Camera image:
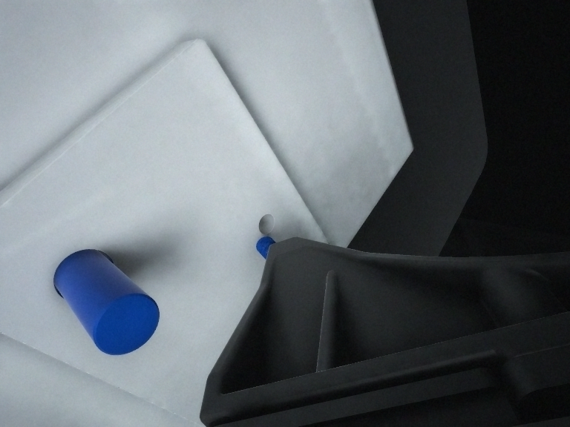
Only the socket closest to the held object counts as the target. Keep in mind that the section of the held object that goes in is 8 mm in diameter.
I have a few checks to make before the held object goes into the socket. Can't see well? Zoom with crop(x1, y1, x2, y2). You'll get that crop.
crop(220, 200, 320, 300)
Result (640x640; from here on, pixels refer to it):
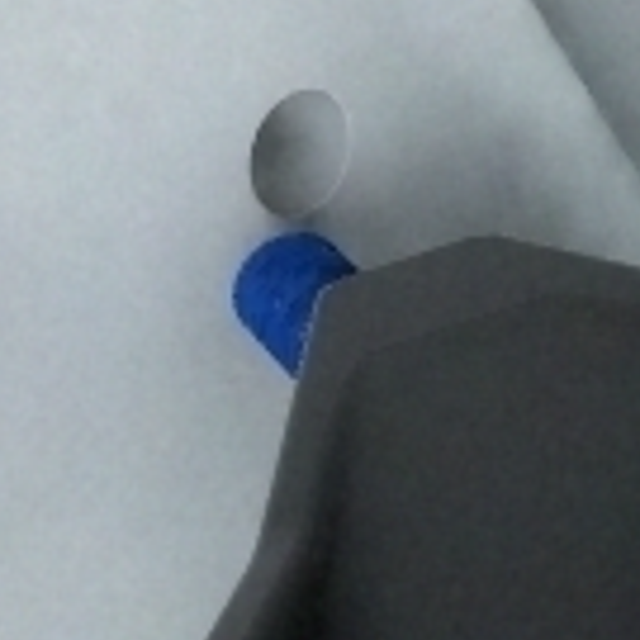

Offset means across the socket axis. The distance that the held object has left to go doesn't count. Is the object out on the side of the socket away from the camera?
No

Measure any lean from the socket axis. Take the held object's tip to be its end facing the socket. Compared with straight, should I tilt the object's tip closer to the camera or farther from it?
Closer to the camera.

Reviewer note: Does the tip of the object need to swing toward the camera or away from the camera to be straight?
The tip needs to swing 11° toward the camera.

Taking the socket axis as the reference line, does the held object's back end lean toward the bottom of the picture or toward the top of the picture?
Down

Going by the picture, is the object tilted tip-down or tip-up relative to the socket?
tip-up

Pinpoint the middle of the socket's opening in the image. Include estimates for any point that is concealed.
(302, 154)

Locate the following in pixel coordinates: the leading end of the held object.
(286, 282)

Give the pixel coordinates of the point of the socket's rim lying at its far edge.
(344, 172)

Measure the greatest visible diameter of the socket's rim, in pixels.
129 px

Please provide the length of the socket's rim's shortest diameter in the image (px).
93 px

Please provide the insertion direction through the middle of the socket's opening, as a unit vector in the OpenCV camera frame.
[-0.68, -0.21, 0.70]

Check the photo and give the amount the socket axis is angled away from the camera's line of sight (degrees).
44°

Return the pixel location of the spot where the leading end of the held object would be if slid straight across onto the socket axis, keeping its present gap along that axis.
(344, 169)

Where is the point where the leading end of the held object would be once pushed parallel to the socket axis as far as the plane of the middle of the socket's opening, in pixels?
(244, 264)
